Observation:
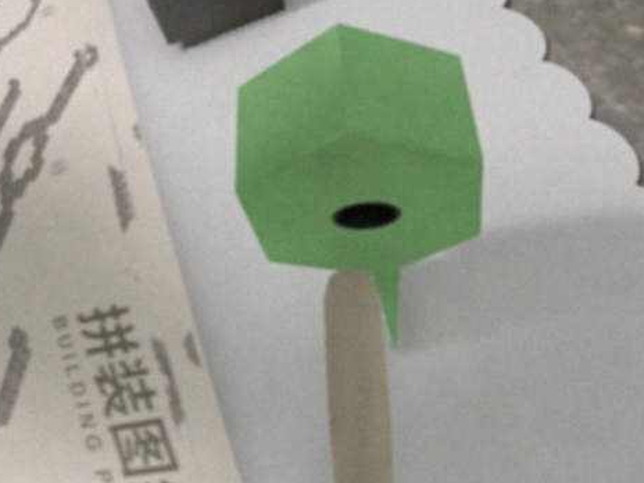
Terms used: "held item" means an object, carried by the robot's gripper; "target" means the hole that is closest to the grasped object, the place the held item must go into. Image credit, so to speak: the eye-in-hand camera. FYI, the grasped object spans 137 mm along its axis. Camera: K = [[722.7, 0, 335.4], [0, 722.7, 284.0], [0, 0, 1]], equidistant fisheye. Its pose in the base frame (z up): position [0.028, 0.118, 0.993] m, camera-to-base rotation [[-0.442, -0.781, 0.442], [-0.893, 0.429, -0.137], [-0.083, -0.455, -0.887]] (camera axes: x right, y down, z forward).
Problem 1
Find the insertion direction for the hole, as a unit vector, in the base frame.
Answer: [0.92, -0.39, 0.00]

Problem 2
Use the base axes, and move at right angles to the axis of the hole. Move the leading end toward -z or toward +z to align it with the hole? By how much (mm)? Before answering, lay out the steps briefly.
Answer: Move to the right ≈ 4.6 mm, along [-0.39, -0.92, -0.01]
Move away from the viewer ≈ 3.8 mm, along [0.00, 0.01, -1.00]
z: 4.6 × -0.01 + 3.8 × -1.0 = -3.8 mm
=> -z, 3.8 mm

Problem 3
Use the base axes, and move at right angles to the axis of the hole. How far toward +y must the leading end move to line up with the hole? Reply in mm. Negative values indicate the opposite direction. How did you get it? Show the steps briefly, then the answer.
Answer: Move to the right ≈ 4.6 mm, along [-0.39, -0.92, -0.01]
Move away from the viewer ≈ 3.8 mm, along [0.00, 0.01, -1.00]
y: 4.6 × -0.92 + 3.8 × 0.01 = -4.2 mm
=> -4.2

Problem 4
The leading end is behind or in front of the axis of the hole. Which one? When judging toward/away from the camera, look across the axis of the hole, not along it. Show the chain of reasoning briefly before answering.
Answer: Leading end at (349, 272), hole at (366, 216)
Gap along the axis ≈ 15.6 mm
Pushed straight in, it lands at (344, 208)
Its miss has a component of 9.4 px toward the viewer
Scale that way ≈ 2.49 px/mm
Offset = 9.4 / 2.49 = 3.8 mm
=> In front

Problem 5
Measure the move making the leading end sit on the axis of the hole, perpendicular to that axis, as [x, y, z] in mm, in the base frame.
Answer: [-1.8, -4.2, -3.8]
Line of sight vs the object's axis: 62°
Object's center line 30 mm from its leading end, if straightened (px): (360, 412)
